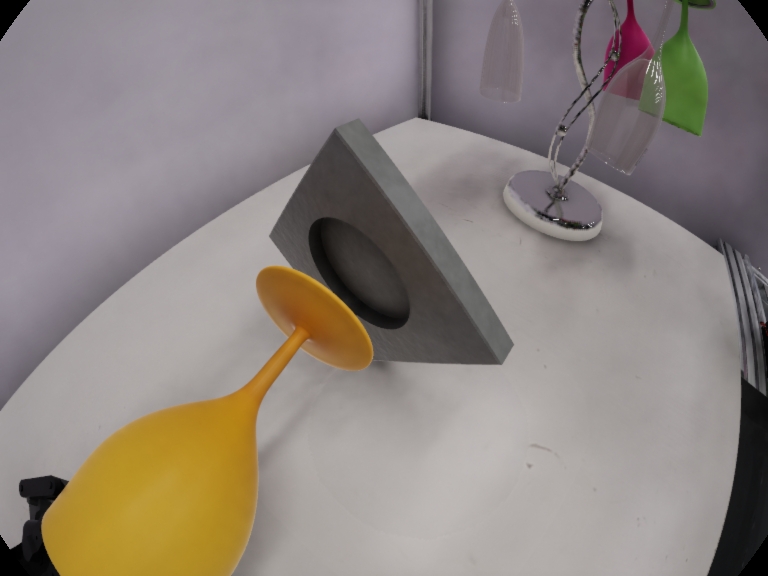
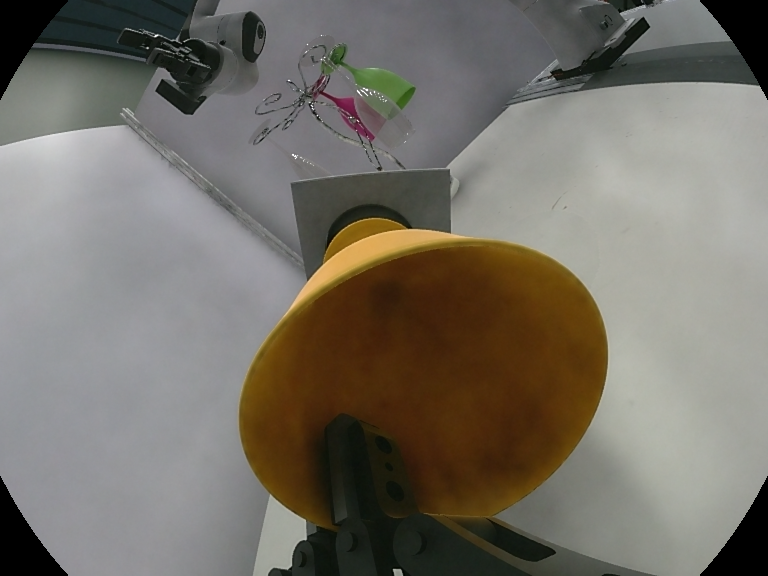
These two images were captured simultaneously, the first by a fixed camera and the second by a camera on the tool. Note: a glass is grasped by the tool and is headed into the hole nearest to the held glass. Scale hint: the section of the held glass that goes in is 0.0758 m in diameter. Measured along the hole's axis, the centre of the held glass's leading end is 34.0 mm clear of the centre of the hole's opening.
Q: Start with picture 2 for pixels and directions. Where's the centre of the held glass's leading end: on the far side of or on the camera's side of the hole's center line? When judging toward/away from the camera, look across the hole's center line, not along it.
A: far side
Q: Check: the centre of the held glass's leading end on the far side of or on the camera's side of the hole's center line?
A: far side
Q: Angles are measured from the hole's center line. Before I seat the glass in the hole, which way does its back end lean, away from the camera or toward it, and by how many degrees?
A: Toward the camera, by 11 degrees.
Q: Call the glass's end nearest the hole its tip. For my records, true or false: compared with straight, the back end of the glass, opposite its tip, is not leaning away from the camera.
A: True
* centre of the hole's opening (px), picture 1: (354, 277)
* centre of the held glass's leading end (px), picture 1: (311, 321)
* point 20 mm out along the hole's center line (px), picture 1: (329, 299)
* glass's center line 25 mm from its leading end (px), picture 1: (283, 356)
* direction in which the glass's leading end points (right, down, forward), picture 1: [0.46, -0.64, 0.61]
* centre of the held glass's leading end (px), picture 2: (375, 270)
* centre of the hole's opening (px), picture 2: (371, 249)
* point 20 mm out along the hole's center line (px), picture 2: (370, 258)
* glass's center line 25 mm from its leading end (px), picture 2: (378, 279)
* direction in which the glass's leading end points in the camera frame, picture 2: [-0.12, -0.27, 0.96]
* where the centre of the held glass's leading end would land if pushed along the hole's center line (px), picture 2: (375, 254)
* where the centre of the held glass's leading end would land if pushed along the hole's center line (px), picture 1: (354, 283)
